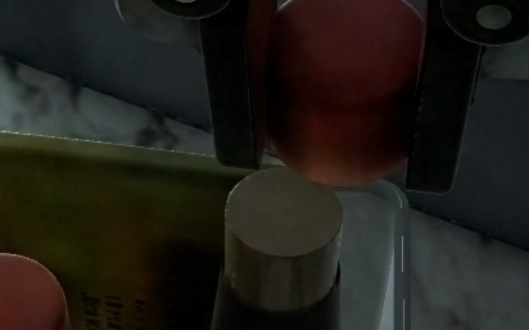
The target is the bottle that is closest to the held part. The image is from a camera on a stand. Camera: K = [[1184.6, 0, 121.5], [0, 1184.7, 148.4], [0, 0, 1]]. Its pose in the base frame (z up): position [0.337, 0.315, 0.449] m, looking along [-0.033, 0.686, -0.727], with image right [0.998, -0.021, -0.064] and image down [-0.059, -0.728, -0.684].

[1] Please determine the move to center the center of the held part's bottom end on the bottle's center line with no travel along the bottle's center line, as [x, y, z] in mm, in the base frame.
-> [-7.7, 5.7, 0.0]
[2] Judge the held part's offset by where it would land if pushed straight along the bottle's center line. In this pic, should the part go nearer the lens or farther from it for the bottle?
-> Farther
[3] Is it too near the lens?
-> Yes
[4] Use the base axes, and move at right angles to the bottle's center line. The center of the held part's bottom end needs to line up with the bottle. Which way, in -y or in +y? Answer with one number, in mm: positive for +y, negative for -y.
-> +5.7
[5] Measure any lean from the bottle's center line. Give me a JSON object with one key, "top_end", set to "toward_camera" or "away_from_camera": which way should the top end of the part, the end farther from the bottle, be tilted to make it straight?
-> {"top_end": "away_from_camera"}
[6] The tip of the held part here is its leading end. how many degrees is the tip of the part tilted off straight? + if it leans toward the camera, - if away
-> -9°
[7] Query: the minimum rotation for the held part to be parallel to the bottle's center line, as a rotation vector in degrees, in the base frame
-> [-8, 3, 0]
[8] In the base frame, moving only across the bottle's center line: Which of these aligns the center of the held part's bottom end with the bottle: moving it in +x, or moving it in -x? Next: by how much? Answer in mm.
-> -x, 7.7 mm
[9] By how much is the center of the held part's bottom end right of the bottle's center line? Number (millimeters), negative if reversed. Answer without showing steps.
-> +8.6
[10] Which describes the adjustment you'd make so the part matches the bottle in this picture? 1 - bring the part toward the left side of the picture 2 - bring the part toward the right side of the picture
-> 1
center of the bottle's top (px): [284, 210]
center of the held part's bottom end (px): [342, 120]
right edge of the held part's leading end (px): [423, 125]
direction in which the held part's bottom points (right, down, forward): [0.11, 0.57, 0.82]
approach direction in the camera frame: [0.06, 0.68, 0.73]
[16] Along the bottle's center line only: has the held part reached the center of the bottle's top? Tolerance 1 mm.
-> no
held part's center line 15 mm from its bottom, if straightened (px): [349, 51]
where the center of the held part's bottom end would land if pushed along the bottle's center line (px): [331, 232]
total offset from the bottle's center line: 9.6 mm
